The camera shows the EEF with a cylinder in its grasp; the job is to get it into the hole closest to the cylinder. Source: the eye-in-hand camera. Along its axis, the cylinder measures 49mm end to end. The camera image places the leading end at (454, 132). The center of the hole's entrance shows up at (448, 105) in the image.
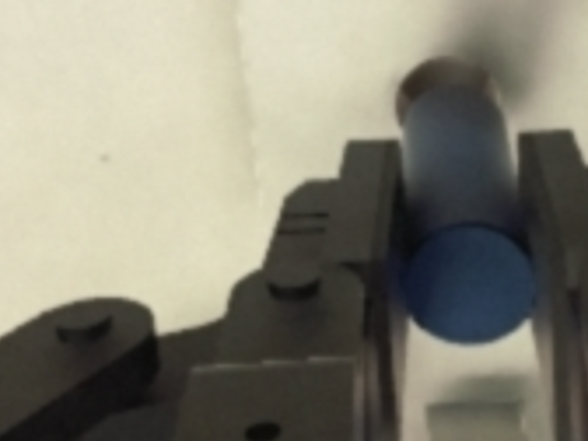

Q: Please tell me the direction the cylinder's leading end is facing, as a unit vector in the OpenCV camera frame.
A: [0.00, -0.24, 0.97]
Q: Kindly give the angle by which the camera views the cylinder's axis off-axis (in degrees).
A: 21
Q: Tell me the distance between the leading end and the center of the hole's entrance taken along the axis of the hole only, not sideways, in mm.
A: 4.7
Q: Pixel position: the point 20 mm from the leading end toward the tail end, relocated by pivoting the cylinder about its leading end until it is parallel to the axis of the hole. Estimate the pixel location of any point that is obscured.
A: (463, 208)
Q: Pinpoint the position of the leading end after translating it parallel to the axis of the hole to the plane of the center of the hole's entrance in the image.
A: (453, 116)
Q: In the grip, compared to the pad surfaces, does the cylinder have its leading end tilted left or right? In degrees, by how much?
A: 1° left
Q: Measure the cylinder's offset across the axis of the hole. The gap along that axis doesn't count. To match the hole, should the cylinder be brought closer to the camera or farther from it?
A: Closer
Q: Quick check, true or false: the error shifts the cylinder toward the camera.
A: False
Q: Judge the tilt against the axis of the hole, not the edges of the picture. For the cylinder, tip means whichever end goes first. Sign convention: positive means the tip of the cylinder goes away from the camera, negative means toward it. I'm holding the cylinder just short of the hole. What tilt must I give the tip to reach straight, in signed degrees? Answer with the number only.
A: -11
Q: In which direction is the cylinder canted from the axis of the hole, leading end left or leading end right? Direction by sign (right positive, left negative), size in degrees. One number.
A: 0
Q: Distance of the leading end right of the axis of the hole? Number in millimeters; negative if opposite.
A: 0.6
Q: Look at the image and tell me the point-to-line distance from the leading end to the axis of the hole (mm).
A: 2.0
